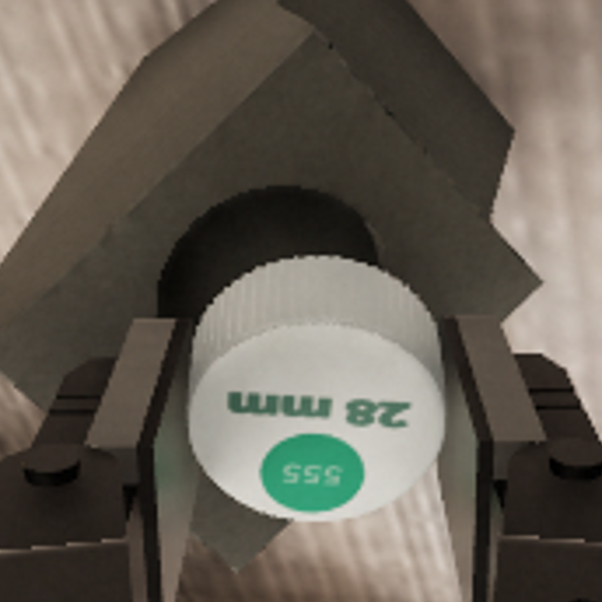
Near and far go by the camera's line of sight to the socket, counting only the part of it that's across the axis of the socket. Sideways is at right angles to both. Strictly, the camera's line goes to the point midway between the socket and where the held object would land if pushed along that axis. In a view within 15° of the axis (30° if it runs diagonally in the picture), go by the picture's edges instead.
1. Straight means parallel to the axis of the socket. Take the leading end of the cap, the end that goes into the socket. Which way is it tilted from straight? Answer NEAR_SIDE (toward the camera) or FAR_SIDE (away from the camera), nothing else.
NEAR_SIDE
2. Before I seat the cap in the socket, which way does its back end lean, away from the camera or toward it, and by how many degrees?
Away from the camera, by 7 degrees.
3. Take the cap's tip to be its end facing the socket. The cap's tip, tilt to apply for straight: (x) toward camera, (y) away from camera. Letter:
y
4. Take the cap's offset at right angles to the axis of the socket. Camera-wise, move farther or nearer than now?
Nearer
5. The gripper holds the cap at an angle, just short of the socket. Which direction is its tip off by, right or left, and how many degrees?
Right, 18 degrees
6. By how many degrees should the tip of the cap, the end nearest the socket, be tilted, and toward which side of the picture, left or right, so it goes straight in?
18° to the left
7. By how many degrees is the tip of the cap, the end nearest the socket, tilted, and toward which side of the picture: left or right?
18° to the right
